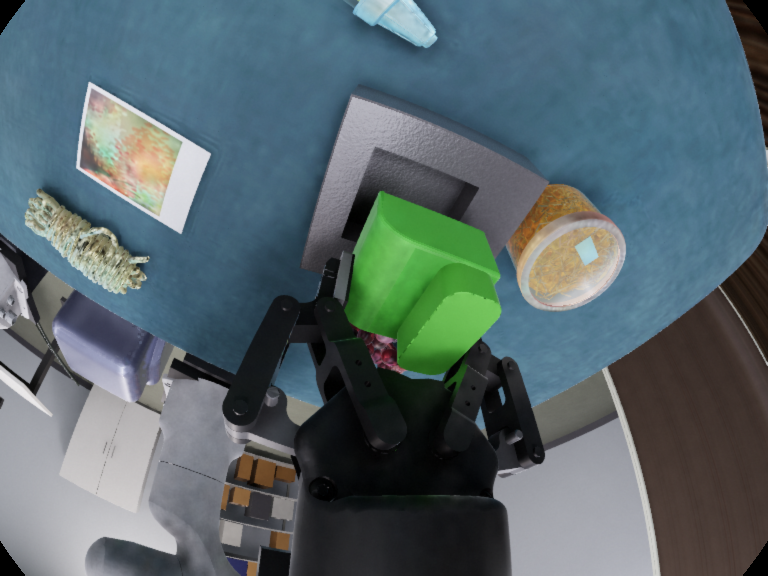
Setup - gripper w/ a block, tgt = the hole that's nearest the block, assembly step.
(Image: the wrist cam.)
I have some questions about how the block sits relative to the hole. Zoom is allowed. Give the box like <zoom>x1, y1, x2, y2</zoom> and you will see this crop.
<zoom>240, 130, 520, 410</zoom>
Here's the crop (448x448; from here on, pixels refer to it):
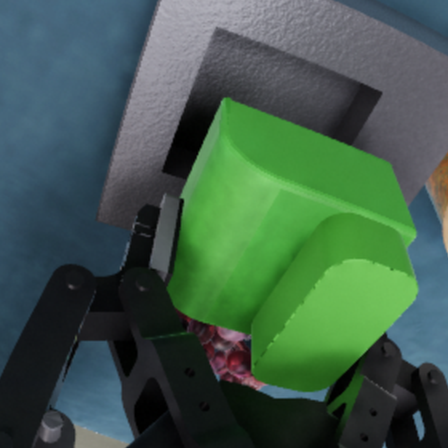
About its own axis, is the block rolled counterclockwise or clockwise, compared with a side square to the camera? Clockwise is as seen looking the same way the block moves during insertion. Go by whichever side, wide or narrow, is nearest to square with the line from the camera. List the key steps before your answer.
Across its leading end, its midline runs from (190, 171) to (348, 227)
Square to the camera, that would run from (187, 205) to (360, 195)
So it's rolled about 28° clockwise
So: clockwise
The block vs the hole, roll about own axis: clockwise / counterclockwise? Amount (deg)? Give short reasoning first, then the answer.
Across its leading end, its midline runs from (190, 171) to (348, 227)
Matched to the hole, that would run from (190, 173) to (349, 225)
So it's rolled about 1° clockwise
So: clockwise, 1 degree
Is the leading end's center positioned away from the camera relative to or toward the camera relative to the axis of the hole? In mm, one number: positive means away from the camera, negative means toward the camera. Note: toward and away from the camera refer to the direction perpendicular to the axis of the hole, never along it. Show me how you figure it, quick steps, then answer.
Leading end at (273, 200), hole at (267, 132)
Gap along the axis ≈ 22.1 mm
Pushed straight in, it lands at (270, 165)
Its miss has a component of 33.2 px away from the camera
Scale that way ≈ 2.19 px/mm
Offset = 33.2 / 2.19 = 15.2 mm
So: 15.2
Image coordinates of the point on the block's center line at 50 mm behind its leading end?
(279, 305)
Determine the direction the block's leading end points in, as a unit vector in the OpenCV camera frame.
[0.03, -0.68, 0.73]
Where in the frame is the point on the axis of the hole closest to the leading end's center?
(270, 165)
